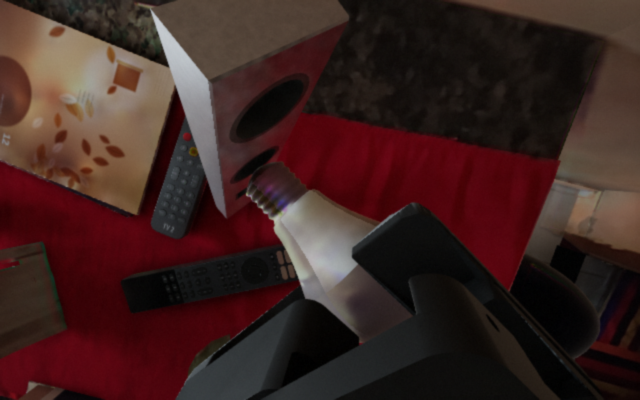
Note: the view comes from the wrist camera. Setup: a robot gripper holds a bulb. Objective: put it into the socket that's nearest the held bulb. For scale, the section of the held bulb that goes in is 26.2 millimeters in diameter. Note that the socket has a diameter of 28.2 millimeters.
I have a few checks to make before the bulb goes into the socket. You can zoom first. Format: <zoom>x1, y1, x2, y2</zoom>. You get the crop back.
<zoom>190, 120, 400, 330</zoom>
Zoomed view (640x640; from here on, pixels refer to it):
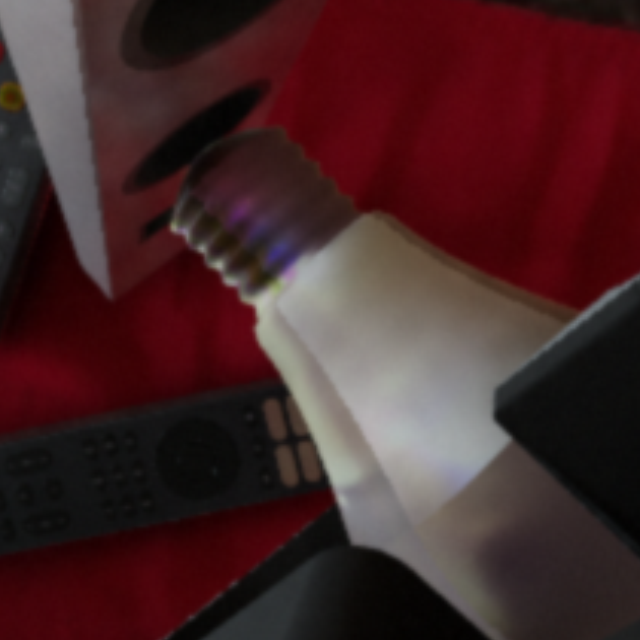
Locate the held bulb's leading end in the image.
(207,155)
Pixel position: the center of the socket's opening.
(199,137)
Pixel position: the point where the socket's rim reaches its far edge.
(208,149)
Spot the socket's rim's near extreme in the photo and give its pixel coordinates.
(187,123)
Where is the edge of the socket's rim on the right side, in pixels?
(261,90)
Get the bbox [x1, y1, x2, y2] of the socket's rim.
[134, 87, 260, 185]
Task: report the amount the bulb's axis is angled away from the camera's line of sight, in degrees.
73°
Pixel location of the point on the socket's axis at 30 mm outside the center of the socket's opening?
(303,265)
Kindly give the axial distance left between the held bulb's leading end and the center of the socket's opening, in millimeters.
4.3 mm
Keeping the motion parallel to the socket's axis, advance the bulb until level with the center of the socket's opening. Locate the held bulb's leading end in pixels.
(191,136)
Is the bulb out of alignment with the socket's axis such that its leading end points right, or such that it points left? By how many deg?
left, 5°
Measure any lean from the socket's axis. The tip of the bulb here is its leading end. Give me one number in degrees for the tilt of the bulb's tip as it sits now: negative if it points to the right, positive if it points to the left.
+5°
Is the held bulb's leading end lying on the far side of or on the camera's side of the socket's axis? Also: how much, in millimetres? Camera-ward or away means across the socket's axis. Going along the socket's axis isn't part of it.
Unclear from this view: somewhere between 10.0 mm to the camera's side and 1.0 mm to the far side. A closer look or another angle would help.
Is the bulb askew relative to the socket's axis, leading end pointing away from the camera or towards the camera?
away
